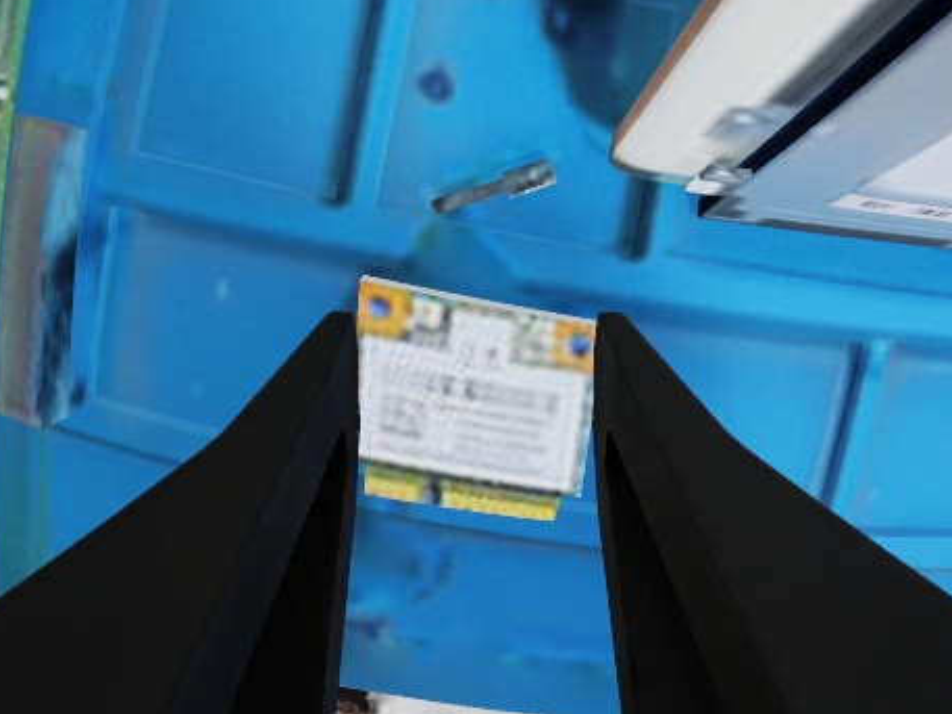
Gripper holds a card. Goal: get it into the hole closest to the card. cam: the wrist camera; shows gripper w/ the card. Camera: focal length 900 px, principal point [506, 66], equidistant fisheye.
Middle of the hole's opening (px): [468, 392]
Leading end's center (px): [470, 400]
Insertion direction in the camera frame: [-0.01, 0.09, 1.00]
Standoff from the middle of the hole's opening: 5 mm
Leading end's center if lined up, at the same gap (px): [466, 402]
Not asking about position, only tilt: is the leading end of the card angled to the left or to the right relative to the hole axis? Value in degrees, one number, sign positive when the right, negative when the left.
-1
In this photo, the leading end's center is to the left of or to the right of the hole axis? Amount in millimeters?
0 mm
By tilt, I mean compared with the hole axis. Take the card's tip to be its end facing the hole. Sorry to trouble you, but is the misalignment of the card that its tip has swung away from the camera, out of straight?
No
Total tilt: 3°
